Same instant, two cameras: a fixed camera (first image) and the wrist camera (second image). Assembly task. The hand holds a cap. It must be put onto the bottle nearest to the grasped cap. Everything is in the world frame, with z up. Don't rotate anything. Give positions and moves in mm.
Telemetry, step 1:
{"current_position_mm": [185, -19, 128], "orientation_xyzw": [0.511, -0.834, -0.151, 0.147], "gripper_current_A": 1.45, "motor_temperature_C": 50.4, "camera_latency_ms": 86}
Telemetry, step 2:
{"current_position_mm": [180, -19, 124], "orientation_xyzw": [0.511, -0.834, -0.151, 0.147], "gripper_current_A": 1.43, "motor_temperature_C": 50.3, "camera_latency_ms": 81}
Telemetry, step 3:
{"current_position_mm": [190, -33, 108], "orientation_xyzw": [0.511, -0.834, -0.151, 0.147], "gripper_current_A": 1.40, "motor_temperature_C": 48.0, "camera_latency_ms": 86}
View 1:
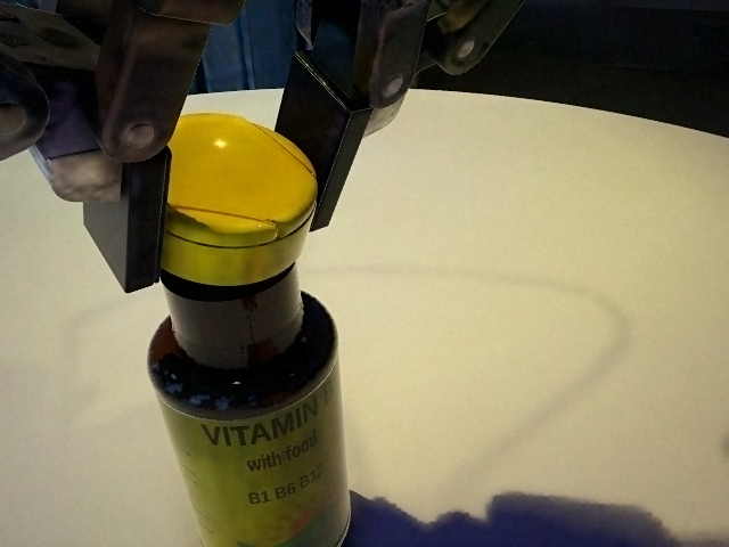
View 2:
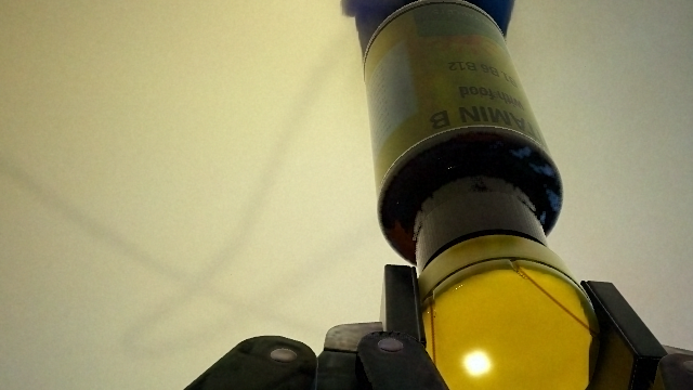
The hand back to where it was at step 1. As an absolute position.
[185, -19, 128]
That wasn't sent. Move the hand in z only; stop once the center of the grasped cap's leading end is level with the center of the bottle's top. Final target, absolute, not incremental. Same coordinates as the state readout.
[190, -33, 98]
